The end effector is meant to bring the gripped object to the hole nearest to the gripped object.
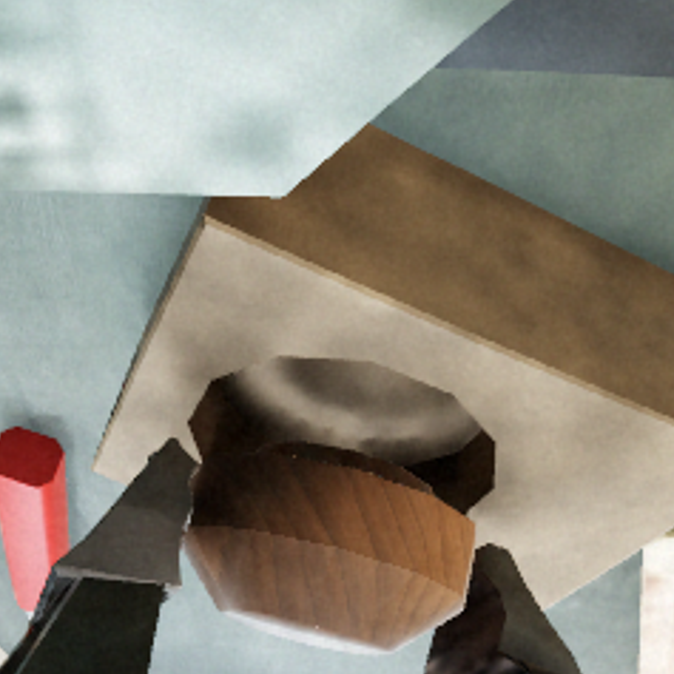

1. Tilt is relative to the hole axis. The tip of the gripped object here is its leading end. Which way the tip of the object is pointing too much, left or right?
It points too much to the right.
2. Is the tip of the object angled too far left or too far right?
Too far right
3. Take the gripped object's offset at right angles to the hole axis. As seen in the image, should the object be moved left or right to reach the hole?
Left
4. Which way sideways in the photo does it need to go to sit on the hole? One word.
left
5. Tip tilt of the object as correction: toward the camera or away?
As correction, the tip should be tilted 15° away from the camera.
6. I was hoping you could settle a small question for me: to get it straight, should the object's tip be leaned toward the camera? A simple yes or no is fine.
No
